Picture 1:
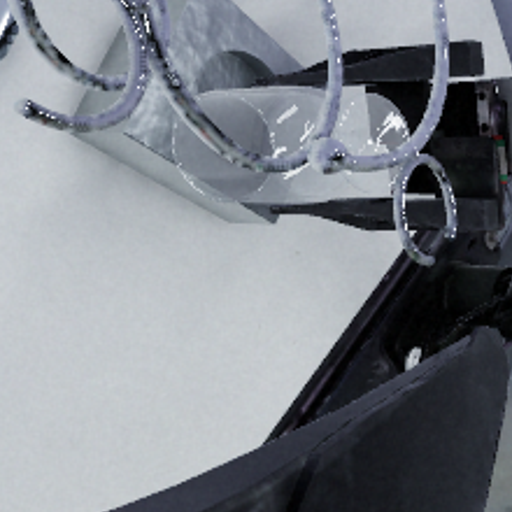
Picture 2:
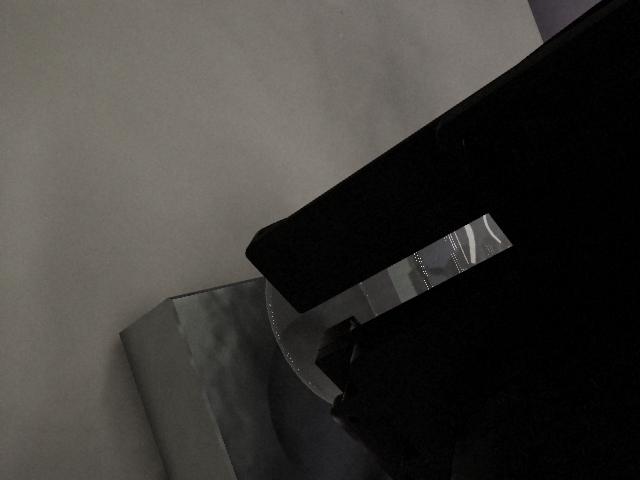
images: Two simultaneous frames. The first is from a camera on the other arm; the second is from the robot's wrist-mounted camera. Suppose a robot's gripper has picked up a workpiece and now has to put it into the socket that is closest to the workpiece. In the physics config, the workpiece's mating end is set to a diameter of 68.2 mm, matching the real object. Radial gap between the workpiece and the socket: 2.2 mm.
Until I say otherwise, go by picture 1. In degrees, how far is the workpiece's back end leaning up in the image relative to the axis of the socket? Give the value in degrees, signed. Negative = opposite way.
2.6

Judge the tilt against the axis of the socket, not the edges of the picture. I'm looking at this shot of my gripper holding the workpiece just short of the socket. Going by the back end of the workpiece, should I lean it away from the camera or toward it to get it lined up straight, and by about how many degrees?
Away from the camera, 7.0°

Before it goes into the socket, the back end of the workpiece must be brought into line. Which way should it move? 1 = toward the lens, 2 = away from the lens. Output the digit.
2

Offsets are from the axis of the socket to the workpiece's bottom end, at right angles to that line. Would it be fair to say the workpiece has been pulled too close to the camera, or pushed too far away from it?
pulled

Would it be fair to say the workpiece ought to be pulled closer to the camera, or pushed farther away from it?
pushed
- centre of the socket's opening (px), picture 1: (242, 109)
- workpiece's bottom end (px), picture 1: (227, 147)
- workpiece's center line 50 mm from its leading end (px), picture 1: (290, 145)
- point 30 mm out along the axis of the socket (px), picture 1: (284, 110)
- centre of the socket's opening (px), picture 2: (345, 401)
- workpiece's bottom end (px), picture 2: (330, 321)
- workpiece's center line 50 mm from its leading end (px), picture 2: (437, 266)
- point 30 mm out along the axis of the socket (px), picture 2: (404, 380)
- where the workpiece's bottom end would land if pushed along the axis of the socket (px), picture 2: (322, 325)
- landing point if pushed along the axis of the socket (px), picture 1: (220, 147)

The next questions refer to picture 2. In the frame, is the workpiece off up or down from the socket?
up

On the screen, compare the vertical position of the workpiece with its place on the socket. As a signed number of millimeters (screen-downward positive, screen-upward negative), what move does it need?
+30 mm
